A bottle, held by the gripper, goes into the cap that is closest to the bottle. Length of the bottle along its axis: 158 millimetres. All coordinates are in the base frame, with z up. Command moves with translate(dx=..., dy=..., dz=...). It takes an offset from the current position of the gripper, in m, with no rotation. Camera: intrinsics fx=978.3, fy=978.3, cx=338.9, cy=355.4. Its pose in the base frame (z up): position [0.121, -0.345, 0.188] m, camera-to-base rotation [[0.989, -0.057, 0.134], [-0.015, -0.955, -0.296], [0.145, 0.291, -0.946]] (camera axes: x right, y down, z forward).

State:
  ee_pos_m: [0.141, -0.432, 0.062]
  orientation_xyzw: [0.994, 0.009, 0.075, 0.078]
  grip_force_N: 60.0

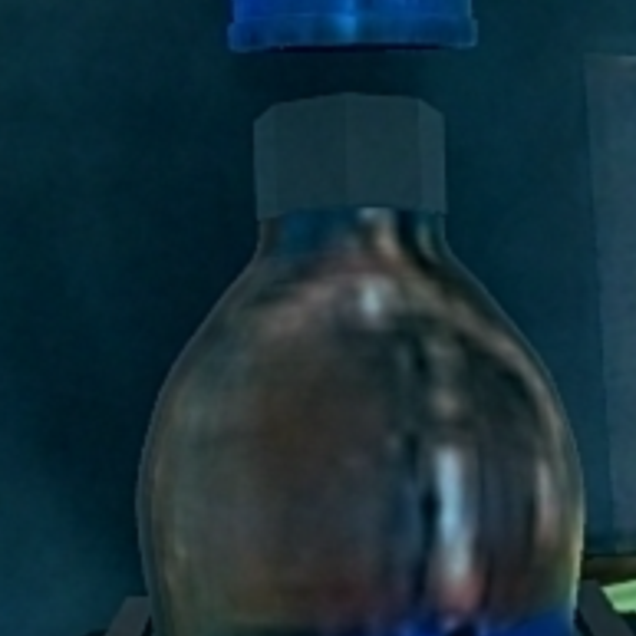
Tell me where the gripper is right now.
[0.141, -0.432, 0.062]

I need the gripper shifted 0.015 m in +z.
translate(dx=0.000, dy=0.000, dz=0.015)

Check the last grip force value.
60.0 N
